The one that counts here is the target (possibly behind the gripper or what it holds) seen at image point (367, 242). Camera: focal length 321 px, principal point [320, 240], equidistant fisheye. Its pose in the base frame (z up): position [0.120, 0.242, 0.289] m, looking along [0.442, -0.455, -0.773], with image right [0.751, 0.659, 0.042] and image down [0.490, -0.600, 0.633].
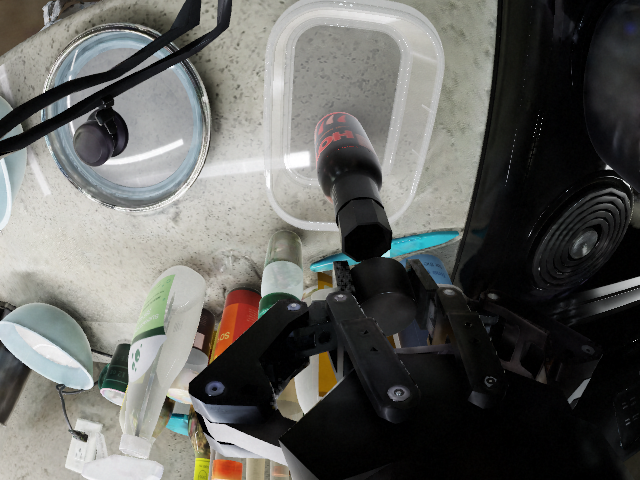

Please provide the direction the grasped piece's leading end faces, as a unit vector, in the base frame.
[0.08, -0.07, -0.99]

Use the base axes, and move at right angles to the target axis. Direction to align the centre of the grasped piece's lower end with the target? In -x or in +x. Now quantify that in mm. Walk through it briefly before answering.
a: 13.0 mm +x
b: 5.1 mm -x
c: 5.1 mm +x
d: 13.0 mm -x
Move right ≈ 0.2 mm, along [0.55, 0.84, 0.00]
Move away from the camera ≈ -15.6 mm, along [0.84, -0.55, 0.00]
x: 0.2 × 0.55 + -15.6 × 0.84 = -13.0 mm
Answer: d

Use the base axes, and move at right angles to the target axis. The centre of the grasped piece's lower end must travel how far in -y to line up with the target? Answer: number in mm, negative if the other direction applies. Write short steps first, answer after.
Move right ≈ 0.2 mm, along [0.55, 0.84, 0.00]
Move away from the camera ≈ -15.6 mm, along [0.84, -0.55, 0.00]
y: 0.2 × 0.84 + -15.6 × -0.55 = 8.7 mm
Answer: -8.7

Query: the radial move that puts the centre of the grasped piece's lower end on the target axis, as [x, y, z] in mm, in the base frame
[-12.9, 8.7, 0.0]

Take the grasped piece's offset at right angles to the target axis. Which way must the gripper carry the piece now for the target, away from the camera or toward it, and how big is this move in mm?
Toward the camera, 15.6 mm.

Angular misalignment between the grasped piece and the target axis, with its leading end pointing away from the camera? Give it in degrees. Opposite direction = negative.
6

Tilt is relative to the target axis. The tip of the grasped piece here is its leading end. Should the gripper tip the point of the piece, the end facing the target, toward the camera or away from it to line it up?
Toward the camera

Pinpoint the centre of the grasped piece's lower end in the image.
[375, 282]

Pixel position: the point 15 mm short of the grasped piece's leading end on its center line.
[380, 301]

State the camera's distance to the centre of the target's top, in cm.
17.2 cm

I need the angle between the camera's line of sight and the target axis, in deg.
41 degrees

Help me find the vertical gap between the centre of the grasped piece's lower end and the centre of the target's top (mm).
14.7 mm

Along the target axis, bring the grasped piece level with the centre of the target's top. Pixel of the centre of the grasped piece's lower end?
[371, 263]
